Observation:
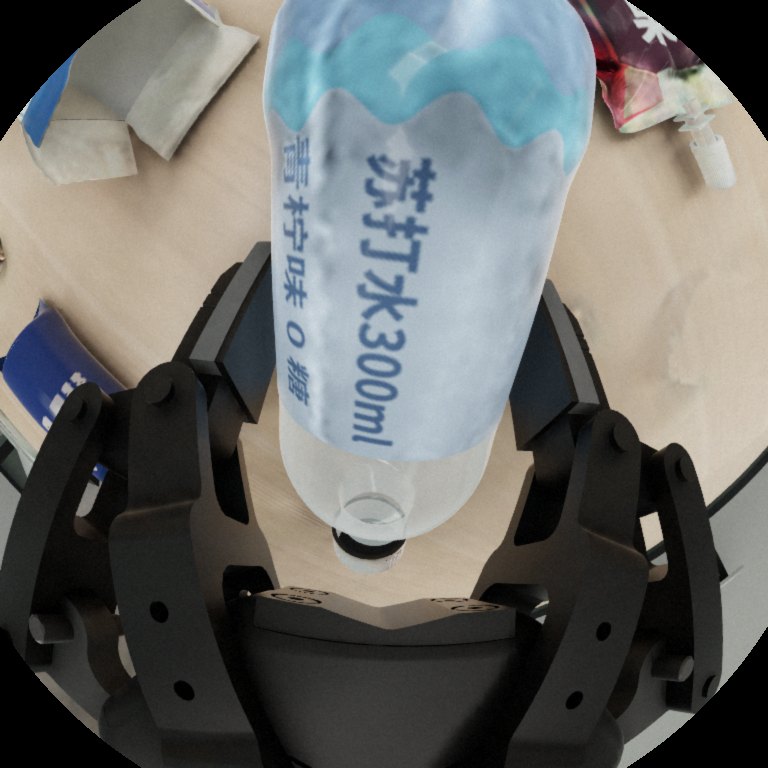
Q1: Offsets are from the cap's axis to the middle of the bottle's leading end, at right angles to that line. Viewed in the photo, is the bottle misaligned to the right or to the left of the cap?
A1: Right

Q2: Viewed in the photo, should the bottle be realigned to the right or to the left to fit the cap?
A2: Left

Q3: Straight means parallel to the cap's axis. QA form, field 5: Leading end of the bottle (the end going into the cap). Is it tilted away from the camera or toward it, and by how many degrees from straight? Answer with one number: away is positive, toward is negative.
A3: 3°

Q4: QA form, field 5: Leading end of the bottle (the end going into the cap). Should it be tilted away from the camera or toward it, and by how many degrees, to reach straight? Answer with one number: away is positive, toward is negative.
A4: -3°

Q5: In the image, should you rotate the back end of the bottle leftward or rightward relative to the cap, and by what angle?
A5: Leftward, 2°

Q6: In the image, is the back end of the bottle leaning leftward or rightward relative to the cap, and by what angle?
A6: Rightward, 2°

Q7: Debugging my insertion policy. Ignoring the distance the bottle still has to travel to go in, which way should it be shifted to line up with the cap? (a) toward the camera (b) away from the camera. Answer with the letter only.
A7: a

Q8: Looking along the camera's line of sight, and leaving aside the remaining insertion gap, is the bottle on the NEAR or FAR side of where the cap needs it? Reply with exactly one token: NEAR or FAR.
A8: FAR
